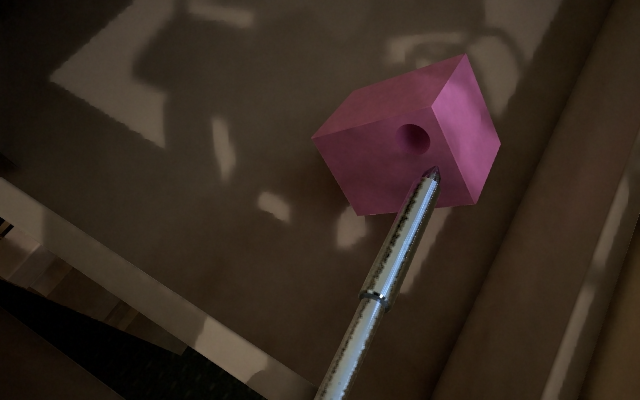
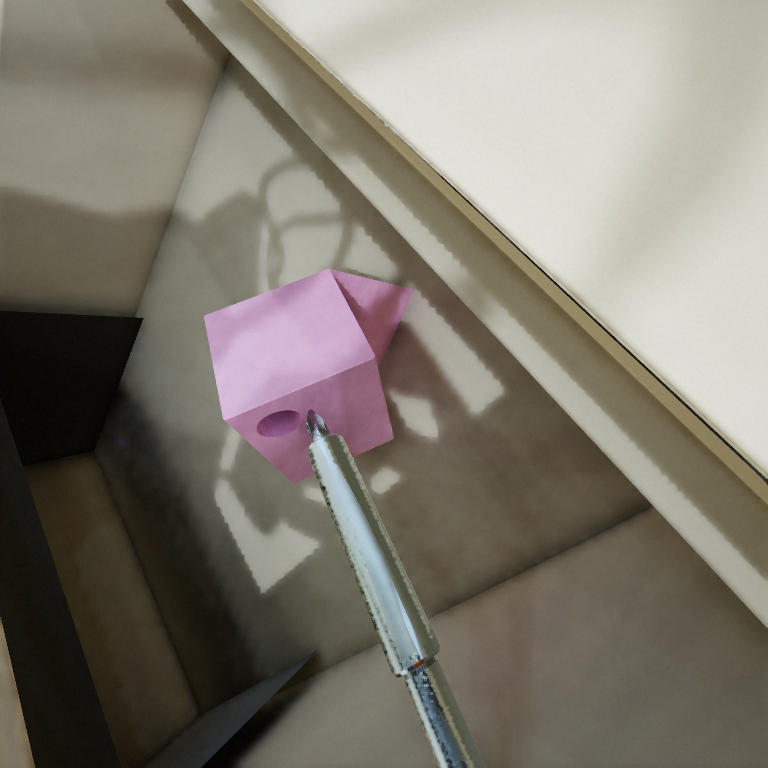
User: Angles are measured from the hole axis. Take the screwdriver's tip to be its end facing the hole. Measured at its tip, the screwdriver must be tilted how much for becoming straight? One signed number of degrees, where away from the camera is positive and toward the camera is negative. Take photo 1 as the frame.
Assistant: +2°

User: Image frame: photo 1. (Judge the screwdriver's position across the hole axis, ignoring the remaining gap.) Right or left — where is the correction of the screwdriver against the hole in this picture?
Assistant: Left

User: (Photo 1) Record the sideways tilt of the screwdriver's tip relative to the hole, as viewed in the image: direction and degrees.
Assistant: Left, 3°

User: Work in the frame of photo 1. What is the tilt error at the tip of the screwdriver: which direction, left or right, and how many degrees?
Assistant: Left, 3°

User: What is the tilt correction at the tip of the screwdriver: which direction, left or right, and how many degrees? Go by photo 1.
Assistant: Right, 3°

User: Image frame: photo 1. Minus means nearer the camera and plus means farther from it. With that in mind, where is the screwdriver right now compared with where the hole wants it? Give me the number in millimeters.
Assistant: +1.8 mm
